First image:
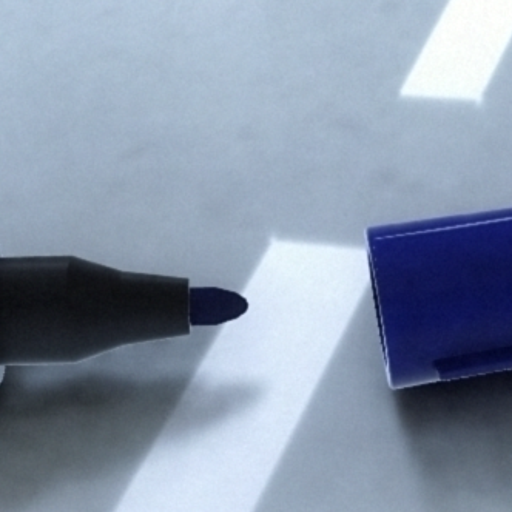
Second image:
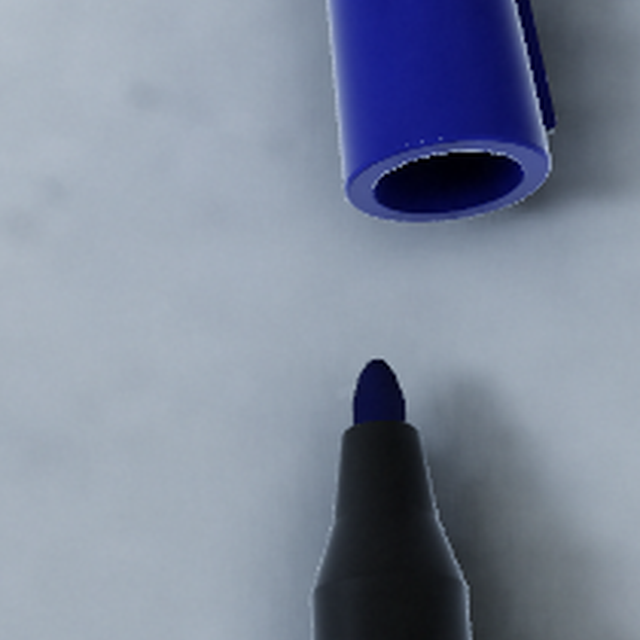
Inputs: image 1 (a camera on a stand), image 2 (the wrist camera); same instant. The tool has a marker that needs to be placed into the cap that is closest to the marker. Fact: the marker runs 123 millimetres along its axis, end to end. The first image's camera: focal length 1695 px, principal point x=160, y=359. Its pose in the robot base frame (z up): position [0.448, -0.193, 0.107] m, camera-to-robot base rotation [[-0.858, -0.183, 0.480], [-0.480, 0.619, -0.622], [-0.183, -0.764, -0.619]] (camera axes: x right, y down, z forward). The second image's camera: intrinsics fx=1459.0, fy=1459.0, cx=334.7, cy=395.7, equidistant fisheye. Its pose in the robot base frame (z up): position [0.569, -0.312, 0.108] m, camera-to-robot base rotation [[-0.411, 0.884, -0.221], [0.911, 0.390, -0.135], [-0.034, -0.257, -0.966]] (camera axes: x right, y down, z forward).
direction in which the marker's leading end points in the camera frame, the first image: [1.00, -0.02, -0.07]
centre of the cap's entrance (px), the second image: x=448, y=183
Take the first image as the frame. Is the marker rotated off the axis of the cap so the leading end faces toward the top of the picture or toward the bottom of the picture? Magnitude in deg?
7.9° down
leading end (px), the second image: x=376, y=359
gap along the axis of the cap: 14.6 mm
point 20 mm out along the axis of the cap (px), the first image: x=203, y=336
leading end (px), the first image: x=249, y=305
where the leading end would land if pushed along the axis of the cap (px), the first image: x=371, y=285
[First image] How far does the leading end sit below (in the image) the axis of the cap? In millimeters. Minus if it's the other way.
-2.8
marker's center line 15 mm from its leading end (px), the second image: x=385, y=524
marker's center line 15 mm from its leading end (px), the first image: x=123, y=308
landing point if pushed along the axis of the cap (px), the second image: x=356, y=206
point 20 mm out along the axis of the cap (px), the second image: x=480, y=399
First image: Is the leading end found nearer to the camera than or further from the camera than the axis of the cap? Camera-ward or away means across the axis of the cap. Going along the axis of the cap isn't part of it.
further
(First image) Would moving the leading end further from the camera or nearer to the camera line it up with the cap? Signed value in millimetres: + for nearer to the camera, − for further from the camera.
8.3
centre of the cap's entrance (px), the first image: x=377, y=308
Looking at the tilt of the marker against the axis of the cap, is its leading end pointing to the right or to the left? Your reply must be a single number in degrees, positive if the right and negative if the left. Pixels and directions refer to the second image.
3.4
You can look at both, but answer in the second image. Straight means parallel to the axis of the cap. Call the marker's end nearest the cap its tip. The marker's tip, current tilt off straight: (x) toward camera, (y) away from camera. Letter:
y
